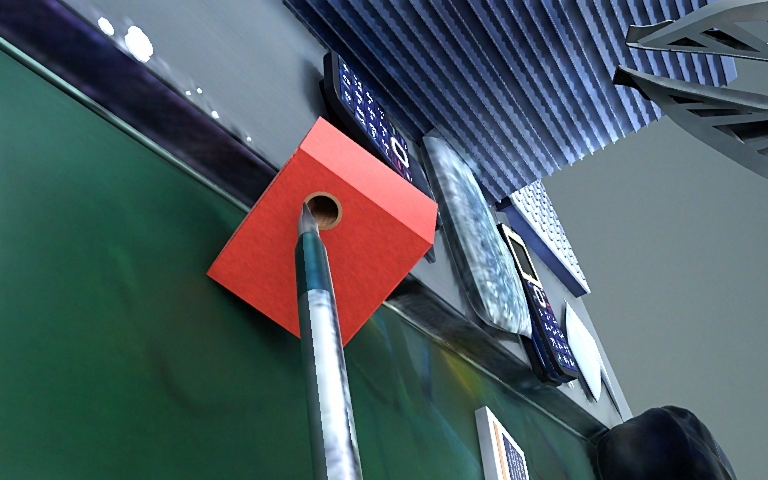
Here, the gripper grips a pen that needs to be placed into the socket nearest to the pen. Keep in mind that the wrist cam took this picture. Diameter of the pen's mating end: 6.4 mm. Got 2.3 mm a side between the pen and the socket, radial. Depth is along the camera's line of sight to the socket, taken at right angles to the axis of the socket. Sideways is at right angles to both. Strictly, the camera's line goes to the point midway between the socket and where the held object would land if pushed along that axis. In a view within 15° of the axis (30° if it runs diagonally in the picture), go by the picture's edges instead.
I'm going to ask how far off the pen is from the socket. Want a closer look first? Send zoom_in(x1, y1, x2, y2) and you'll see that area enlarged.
zoom_in(240, 140, 350, 250)
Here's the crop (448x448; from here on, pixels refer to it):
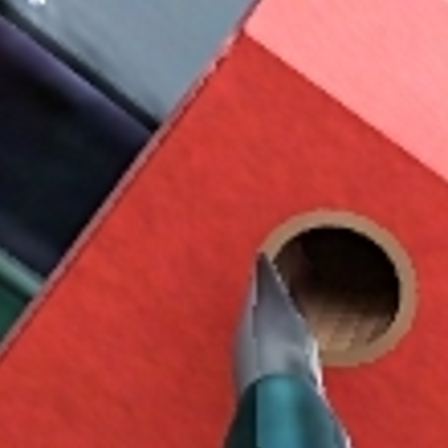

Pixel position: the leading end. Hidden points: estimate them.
[261, 255]

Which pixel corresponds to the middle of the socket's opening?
[334, 289]

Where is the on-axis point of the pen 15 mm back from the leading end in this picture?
[273, 355]

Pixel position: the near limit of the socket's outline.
[362, 232]

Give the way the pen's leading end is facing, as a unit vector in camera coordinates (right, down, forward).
[-0.14, -0.56, 0.82]

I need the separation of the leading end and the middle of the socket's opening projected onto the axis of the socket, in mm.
3.0 mm

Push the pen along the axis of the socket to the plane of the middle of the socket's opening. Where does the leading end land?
[268, 242]

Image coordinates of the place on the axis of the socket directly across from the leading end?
[328, 302]

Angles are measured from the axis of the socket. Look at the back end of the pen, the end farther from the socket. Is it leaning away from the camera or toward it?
Away

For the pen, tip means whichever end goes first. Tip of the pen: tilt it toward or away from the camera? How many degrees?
Away, 4°

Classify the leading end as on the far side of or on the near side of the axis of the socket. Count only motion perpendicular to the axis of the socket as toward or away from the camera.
Near side

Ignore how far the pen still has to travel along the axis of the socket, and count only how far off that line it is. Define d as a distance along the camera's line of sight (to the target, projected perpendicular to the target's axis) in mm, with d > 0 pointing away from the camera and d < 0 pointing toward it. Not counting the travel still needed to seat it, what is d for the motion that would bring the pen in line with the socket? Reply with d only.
1.1

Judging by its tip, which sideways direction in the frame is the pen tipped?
Left

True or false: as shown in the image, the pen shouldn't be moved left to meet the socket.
True
